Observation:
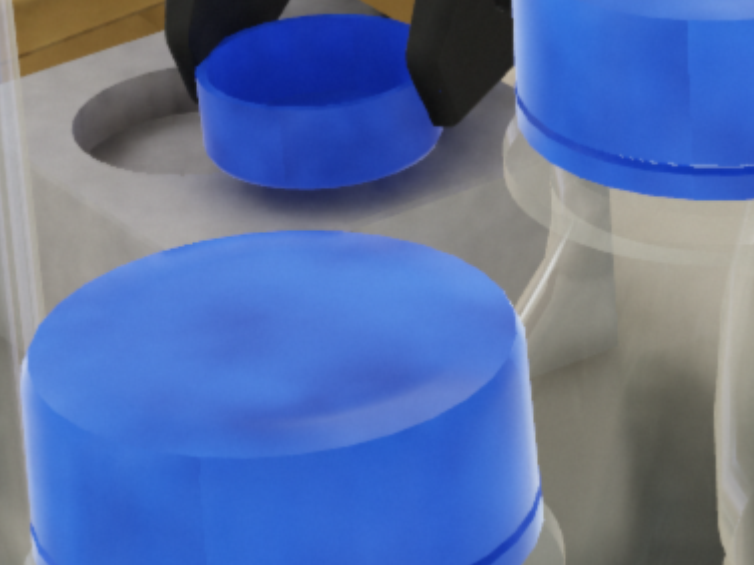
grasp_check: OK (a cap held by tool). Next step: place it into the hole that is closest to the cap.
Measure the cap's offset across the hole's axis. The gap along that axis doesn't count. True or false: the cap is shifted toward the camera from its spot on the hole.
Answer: True

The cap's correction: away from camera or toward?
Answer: Away from the camera.

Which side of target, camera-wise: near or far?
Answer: Near.

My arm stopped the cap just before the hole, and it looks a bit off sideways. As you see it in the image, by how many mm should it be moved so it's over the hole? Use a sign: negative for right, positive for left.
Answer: +15 mm

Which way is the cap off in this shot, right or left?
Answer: It's off to the right.

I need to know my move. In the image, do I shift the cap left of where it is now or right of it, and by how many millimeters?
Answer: Left of it, 15 mm

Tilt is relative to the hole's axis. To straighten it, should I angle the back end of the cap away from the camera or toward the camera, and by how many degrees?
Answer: Toward the camera, 2 degrees
